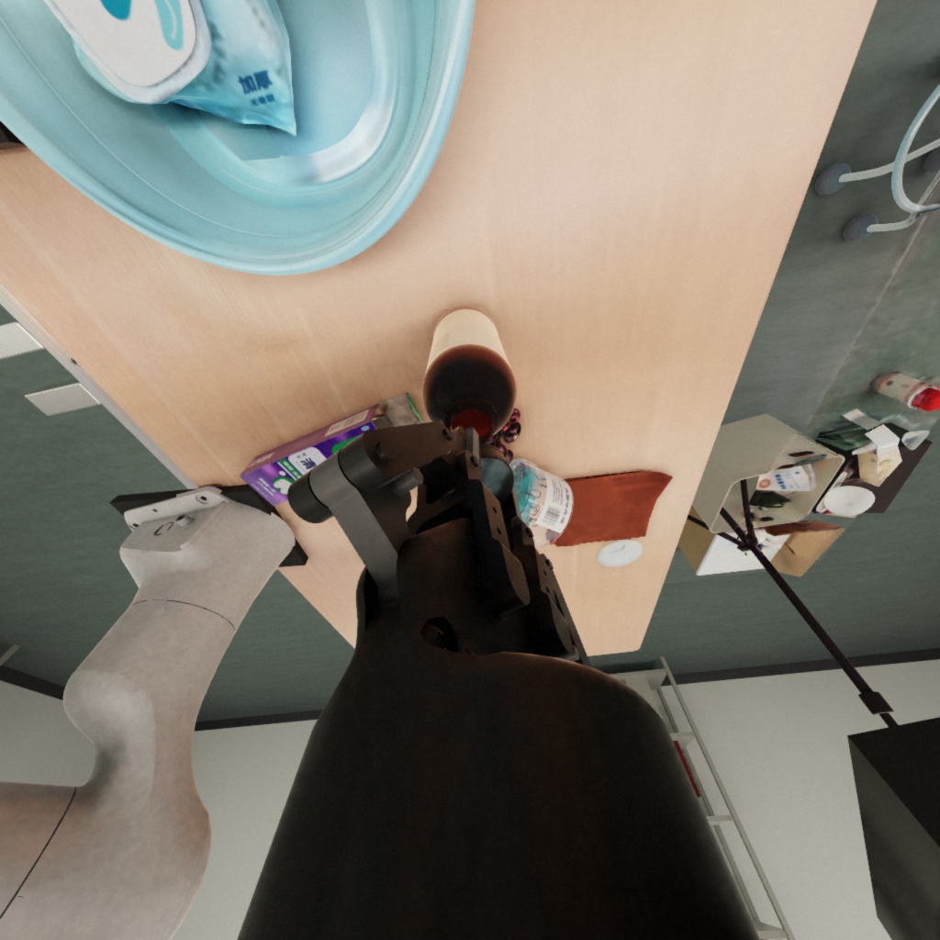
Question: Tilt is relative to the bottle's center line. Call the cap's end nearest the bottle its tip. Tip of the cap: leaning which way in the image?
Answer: Left

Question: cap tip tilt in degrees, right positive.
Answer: -7

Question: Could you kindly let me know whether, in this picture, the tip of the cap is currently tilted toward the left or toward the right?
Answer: The tip is tilted toward the left.

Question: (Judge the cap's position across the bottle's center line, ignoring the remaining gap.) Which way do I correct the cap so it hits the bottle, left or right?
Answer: left

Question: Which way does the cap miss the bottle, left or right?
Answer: right

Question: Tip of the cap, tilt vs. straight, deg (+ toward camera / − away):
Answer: -13°

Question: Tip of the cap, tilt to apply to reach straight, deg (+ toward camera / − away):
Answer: 13°

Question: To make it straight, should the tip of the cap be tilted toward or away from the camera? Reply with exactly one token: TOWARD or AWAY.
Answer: TOWARD

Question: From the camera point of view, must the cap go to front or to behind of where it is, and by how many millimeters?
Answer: To front, 12.0 mm

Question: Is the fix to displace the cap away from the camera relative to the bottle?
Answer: No

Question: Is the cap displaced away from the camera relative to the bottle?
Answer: Yes
